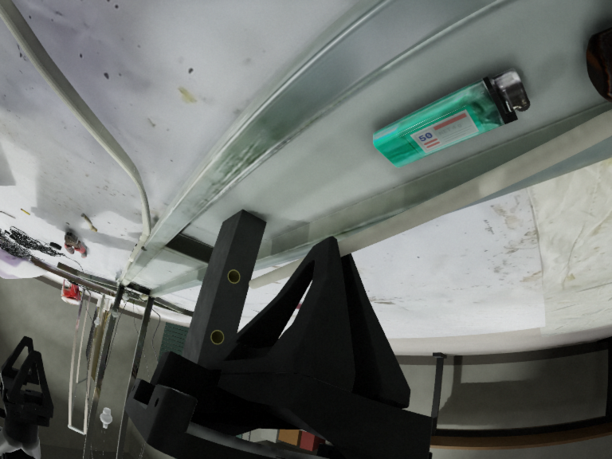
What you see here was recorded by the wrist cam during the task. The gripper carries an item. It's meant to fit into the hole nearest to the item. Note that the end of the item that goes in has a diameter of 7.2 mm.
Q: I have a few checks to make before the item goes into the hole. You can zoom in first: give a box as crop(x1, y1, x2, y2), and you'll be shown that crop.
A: crop(190, 240, 290, 340)
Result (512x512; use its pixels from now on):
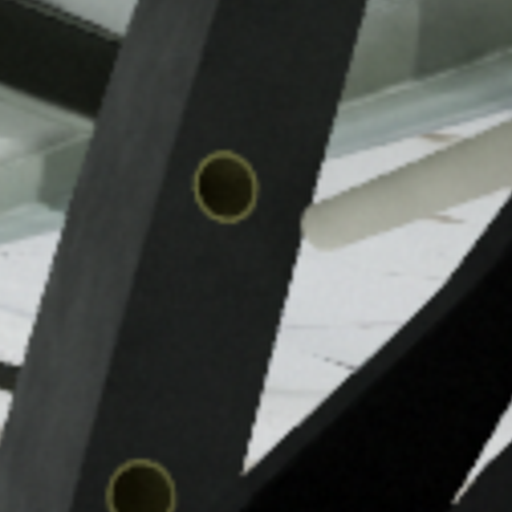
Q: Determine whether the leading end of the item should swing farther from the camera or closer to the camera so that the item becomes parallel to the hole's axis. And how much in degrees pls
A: closer, 1°
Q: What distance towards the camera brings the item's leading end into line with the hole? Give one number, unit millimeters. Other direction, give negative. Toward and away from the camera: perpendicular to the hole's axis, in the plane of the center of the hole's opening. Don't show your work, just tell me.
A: -2
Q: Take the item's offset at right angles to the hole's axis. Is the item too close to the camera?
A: Yes.
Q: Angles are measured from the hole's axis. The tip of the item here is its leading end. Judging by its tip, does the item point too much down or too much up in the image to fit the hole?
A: down
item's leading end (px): [322, 227]
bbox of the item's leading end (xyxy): [299, 202, 345, 252]
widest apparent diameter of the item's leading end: 52 px
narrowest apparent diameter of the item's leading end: 44 px
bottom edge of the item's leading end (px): [329, 252]
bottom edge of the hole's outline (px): [232, 217]
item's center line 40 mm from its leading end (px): [477, 166]
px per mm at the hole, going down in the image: 6.4
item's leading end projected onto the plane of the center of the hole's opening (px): [229, 243]
